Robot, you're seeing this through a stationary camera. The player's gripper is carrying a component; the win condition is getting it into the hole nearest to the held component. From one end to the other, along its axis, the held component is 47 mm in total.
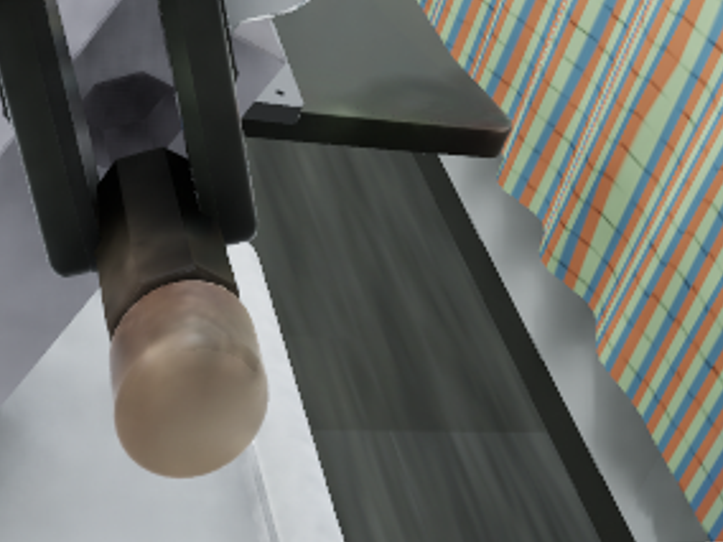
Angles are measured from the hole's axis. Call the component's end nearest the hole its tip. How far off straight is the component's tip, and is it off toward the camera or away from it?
11°, away from the camera
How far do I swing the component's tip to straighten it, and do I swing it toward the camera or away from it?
11°, toward the camera
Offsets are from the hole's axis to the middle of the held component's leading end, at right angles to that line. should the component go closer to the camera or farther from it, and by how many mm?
farther from the camera, 2.3 mm
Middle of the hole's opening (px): x=127, y=122
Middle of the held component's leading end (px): x=147, y=196
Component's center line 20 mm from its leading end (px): x=168, y=276
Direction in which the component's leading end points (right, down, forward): [-0.31, -0.43, 0.85]
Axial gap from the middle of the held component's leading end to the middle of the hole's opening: 0.0194 m
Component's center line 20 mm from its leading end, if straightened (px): x=176, y=302
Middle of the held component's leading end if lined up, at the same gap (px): x=151, y=209
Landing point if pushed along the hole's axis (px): x=124, y=109
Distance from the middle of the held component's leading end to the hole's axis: 0.0023 m
